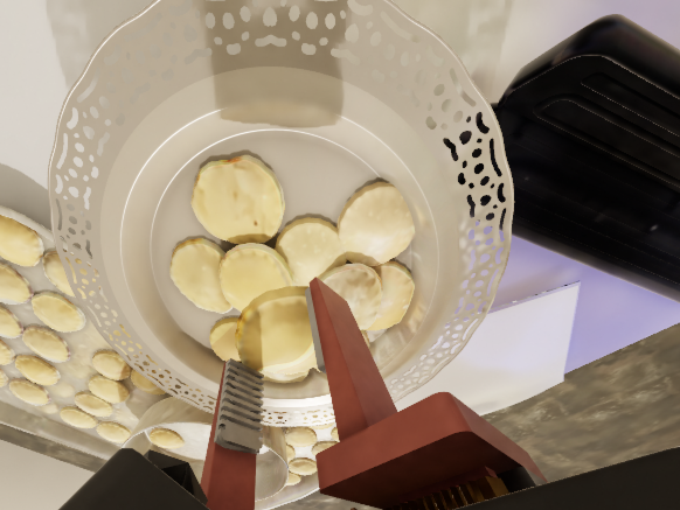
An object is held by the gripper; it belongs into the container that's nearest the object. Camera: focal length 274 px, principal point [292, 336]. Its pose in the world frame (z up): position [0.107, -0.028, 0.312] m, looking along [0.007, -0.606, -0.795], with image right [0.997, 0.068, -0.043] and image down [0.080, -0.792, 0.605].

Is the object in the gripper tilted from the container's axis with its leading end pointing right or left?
left

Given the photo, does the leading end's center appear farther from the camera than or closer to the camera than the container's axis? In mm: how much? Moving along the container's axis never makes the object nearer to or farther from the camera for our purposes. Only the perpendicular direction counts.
closer, 15.5 mm

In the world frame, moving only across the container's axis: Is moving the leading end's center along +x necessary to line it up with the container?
no

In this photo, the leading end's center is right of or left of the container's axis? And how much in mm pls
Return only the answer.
right, 13.6 mm

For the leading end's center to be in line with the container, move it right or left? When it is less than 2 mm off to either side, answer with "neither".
left

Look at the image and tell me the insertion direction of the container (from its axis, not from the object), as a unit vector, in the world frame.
[0.00, 0.00, -1.00]

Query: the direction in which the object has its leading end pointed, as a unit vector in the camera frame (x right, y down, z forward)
[-0.07, -0.69, 0.72]

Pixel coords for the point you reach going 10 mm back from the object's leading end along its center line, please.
[289, 351]

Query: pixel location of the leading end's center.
[287, 336]

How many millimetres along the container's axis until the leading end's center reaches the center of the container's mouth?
68.3 mm

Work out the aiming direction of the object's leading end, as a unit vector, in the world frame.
[-0.12, 0.10, -0.99]

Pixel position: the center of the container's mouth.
[270, 291]

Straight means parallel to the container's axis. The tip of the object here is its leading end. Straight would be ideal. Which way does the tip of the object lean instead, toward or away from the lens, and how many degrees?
Toward the lens, 5°

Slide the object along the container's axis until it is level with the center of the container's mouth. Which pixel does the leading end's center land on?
[293, 274]

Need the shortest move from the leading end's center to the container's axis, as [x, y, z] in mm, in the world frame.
[-15.1, -14.1, 0.0]

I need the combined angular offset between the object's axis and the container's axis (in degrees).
9°
